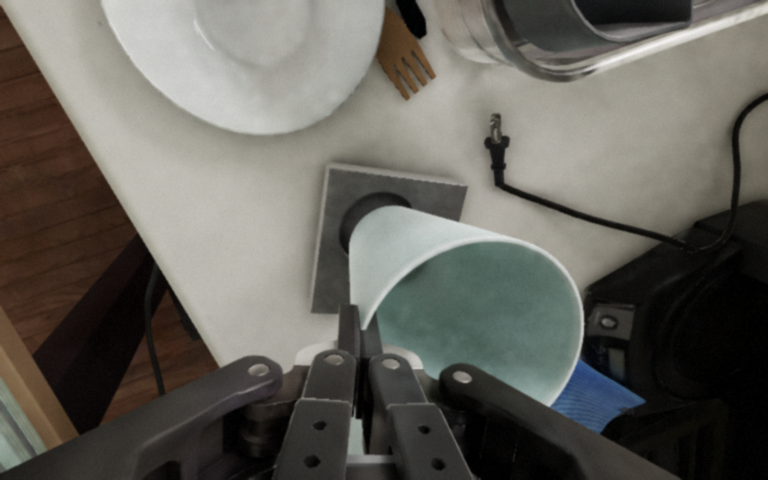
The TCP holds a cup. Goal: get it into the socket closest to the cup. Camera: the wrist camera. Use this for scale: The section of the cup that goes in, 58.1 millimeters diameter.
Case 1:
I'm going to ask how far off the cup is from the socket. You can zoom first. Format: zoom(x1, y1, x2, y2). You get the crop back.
zoom(240, 120, 590, 470)
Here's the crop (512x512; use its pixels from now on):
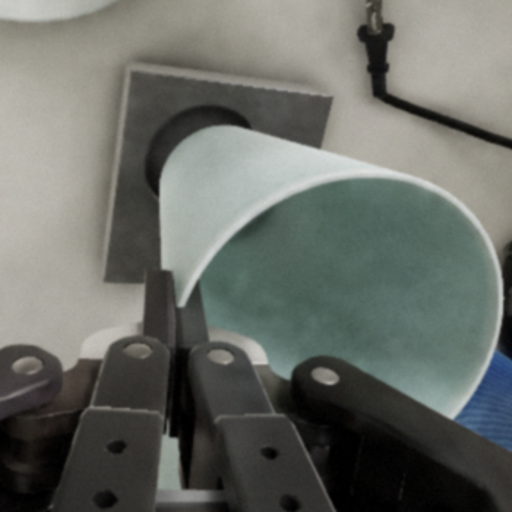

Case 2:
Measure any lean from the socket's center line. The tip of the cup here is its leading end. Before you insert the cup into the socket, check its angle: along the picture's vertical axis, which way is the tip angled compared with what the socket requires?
Down

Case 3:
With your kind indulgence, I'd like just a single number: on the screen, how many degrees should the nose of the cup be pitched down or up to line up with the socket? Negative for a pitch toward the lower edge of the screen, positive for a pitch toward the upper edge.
+5°
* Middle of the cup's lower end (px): (220, 185)
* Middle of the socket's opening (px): (205, 164)
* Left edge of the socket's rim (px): (144, 169)
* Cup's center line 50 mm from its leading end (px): (251, 225)
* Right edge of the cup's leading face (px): (278, 179)
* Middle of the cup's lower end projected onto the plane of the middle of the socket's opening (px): (206, 164)
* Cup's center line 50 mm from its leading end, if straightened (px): (253, 235)
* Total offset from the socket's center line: 1.0 mm
